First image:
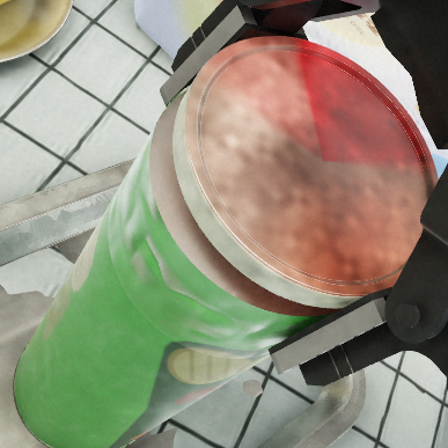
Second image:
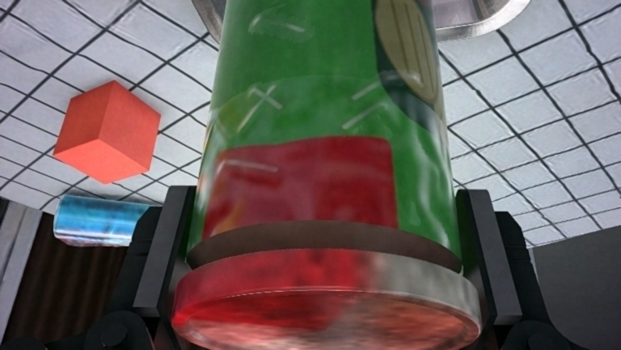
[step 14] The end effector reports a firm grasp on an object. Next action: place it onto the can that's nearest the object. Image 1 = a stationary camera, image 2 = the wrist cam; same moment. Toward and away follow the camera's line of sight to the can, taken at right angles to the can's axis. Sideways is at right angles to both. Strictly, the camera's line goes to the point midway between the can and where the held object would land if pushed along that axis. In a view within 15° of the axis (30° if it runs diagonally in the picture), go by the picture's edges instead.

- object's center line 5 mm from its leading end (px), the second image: [325, 324]
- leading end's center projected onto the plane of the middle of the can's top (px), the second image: [326, 267]
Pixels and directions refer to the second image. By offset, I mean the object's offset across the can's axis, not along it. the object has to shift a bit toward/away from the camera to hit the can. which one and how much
away, 3 mm
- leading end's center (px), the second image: [325, 303]
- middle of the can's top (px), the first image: [281, 189]
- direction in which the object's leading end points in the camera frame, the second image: [0.03, -0.87, 0.50]
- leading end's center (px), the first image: [310, 173]
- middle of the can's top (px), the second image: [322, 272]
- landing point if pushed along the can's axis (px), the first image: [293, 189]
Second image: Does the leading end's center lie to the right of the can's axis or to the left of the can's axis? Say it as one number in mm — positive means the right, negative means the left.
1
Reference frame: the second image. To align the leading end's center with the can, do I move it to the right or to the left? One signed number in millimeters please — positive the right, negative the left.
-1
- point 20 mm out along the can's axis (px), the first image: [321, 148]
